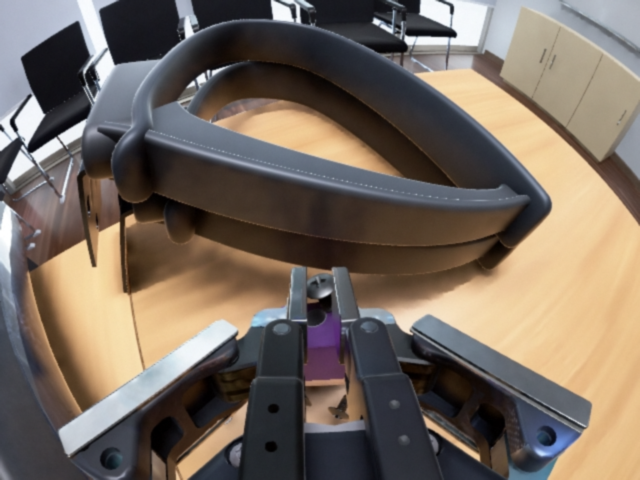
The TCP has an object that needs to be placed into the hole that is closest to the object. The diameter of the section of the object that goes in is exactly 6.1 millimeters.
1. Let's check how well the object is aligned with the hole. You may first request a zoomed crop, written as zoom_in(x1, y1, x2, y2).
zoom_in(270, 240, 370, 340)
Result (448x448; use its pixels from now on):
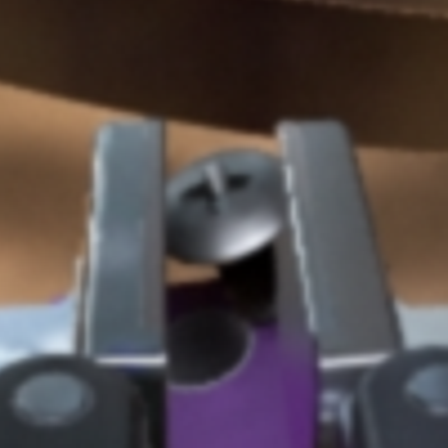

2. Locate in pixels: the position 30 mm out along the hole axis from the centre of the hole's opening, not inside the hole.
(105, 129)

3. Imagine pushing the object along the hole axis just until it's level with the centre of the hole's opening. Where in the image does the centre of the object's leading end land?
(271, 321)

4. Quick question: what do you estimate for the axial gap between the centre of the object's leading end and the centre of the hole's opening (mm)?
2.1 mm

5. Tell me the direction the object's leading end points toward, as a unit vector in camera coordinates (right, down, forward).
[0.28, 0.78, 0.57]

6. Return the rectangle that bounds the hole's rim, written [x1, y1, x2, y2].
[151, 311, 250, 386]

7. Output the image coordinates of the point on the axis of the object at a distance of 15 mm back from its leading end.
(226, 212)

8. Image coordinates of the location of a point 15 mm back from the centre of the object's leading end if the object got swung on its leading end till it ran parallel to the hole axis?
(225, 202)

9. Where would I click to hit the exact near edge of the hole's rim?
(213, 382)

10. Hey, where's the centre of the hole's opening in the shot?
(200, 348)

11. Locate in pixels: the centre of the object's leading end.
(266, 308)

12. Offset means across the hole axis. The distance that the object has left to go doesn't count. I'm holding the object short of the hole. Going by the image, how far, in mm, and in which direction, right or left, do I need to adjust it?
7.9 mm, left

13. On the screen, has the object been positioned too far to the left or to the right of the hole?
It has been positioned too far to the right.
